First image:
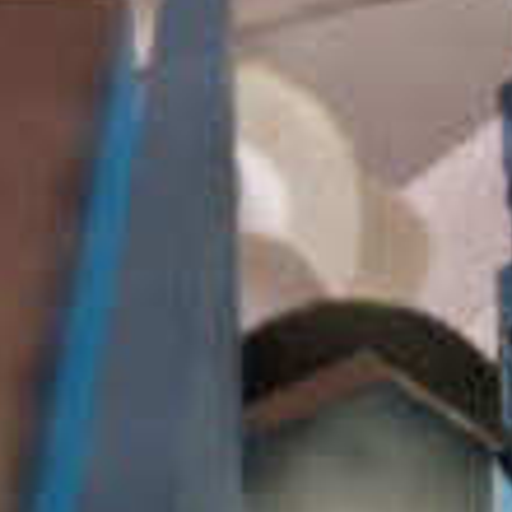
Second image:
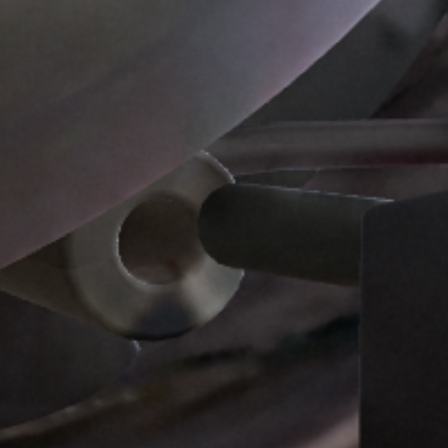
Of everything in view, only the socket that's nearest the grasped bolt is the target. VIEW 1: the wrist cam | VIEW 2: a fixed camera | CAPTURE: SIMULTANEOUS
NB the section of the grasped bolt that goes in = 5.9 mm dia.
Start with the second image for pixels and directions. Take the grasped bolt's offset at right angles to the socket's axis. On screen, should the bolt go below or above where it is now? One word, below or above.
below
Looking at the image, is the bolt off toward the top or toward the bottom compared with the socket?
It's off toward the top of the image.
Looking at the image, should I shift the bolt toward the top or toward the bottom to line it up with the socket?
Shift it toward the bottom of the image.
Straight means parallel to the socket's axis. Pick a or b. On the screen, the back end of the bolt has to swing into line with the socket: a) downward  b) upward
a
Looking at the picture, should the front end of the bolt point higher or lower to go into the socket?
higher
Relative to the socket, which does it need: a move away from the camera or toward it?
away
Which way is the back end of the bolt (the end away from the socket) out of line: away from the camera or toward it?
Toward it
